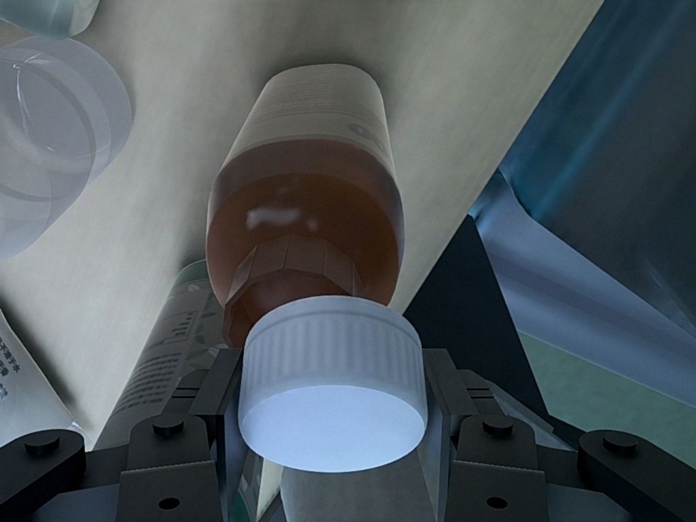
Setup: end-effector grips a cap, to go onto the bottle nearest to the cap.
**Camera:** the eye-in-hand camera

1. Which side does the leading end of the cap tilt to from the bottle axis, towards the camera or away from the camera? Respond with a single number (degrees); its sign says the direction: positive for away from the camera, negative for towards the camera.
-20.2
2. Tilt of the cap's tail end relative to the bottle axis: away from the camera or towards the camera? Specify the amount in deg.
away, 20.2°
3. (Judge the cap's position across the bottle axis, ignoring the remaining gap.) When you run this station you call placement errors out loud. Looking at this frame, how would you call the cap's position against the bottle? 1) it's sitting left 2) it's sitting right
2
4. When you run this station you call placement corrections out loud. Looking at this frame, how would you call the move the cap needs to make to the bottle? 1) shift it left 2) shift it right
1
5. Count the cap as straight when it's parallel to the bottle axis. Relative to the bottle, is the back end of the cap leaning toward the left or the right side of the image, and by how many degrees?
Toward the right side, 3.0 degrees
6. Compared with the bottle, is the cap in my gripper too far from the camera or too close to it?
It's too close to the camera.
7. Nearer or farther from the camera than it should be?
nearer
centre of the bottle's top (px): x=292, y=330
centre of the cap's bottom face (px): x=333, y=346
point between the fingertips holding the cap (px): x=333, y=398
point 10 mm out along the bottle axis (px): x=289, y=356
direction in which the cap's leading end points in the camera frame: [-0.01, -0.75, 0.67]
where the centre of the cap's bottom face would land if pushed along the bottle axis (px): x=334, y=329
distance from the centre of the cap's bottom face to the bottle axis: 9.5 mm
